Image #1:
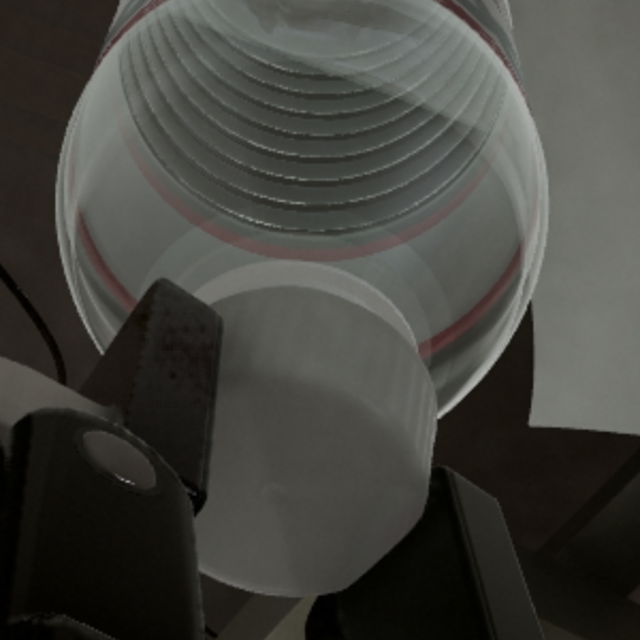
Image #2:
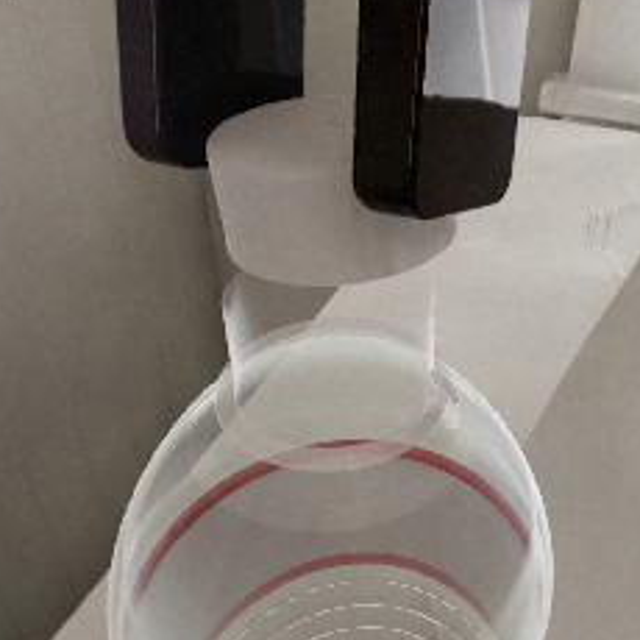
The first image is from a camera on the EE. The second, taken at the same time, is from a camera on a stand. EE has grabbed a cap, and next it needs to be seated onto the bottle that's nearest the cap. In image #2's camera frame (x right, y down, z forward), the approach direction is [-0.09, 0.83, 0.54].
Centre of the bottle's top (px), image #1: (290, 377)
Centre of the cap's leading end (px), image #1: (294, 408)
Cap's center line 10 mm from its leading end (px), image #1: (279, 474)
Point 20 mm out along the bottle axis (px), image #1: (281, 496)
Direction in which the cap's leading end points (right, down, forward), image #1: [0.12, -0.58, 0.80]
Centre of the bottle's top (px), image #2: (336, 378)
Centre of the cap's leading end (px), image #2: (345, 228)
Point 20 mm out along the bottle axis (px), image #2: (330, 234)
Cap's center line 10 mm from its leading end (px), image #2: (334, 149)
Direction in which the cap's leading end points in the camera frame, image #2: [0.01, 0.83, 0.55]
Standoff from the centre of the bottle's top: 16.6 mm
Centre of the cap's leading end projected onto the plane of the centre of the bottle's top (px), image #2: (348, 339)
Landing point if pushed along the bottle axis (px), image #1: (301, 314)

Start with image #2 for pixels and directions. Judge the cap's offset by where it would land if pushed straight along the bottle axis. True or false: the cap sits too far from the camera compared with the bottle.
True

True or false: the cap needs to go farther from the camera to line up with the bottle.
False

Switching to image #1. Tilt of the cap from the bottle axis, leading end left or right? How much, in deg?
Right, 6°

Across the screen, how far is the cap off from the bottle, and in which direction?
0.7 mm to the right

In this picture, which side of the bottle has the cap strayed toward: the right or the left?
It has strayed toward the right.
